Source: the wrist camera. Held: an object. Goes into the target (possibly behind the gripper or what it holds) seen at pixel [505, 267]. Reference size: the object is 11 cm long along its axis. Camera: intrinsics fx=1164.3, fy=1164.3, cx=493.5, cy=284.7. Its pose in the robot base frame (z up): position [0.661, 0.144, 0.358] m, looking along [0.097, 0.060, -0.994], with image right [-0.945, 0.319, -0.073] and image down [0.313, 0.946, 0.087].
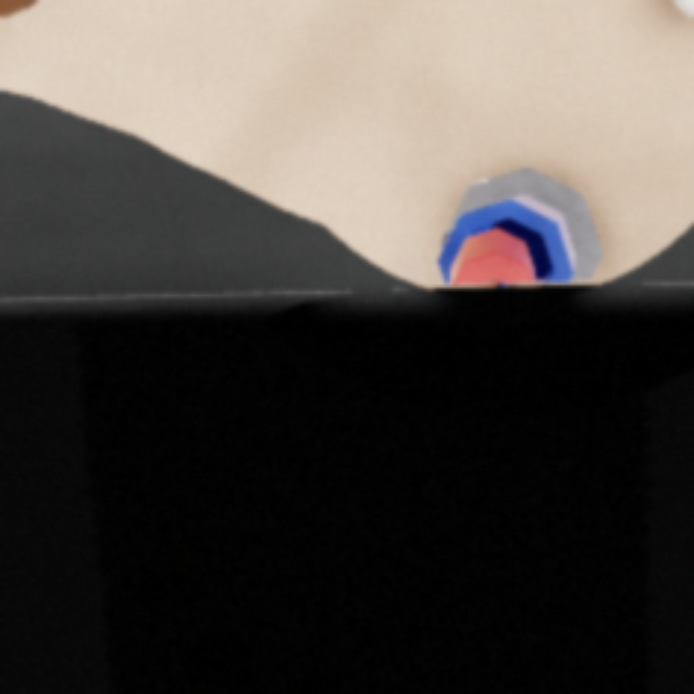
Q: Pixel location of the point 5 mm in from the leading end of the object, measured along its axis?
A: (493, 274)
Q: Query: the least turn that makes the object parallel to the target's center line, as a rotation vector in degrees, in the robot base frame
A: [13, 0, 0]
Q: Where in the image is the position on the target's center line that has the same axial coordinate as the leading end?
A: (504, 268)
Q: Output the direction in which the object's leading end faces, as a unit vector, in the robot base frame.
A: [0.00, -0.22, -0.97]
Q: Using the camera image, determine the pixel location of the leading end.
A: (493, 267)
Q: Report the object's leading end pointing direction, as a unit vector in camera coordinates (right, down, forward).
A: [0.00, -0.30, 0.95]
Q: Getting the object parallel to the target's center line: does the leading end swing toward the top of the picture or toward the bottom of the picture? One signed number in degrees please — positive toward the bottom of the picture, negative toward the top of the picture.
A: 12
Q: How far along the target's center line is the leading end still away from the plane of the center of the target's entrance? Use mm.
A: Unclear when looking along the axis: roughly 0 to 16 mm. A side view would settle it.
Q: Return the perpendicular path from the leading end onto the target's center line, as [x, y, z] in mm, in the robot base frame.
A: [-2.4, 0.8, 0.0]
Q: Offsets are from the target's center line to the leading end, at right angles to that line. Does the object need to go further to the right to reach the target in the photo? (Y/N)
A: Y
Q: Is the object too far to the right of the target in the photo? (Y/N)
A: N
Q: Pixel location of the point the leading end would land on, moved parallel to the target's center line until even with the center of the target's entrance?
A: (494, 267)
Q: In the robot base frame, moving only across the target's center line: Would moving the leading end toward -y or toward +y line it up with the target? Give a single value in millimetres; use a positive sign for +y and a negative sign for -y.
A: 0.8
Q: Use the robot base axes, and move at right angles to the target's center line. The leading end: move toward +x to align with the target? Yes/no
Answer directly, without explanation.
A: no
